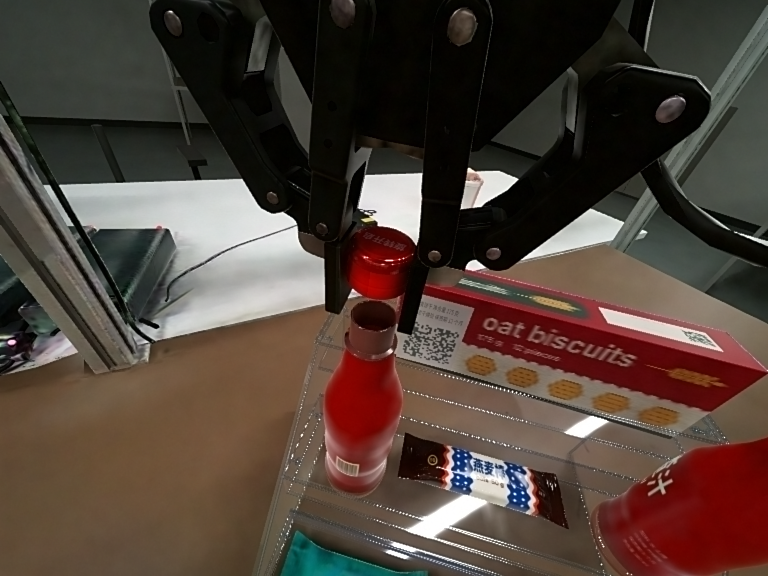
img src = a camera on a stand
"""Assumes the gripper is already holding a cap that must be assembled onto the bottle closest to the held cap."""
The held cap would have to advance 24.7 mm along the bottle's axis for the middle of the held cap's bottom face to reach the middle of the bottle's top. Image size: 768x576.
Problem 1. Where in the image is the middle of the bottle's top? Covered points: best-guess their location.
(374, 314)
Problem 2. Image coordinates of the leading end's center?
(378, 278)
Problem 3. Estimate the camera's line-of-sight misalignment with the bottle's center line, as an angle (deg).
47.7
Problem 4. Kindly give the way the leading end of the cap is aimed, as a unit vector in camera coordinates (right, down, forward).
[-0.13, 0.74, 0.66]
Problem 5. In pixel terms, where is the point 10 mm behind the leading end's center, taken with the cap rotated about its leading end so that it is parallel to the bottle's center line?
(380, 258)
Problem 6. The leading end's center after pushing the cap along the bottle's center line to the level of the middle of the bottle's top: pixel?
(373, 318)
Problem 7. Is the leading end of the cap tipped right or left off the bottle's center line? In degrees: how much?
1.7° left
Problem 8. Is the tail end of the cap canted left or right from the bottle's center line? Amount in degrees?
1.7° right
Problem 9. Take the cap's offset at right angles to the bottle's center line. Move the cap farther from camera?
Yes
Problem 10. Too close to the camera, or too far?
Too close.
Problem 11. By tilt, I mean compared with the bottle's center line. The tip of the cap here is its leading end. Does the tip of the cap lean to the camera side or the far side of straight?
It leans to the far side, by 5.0°.
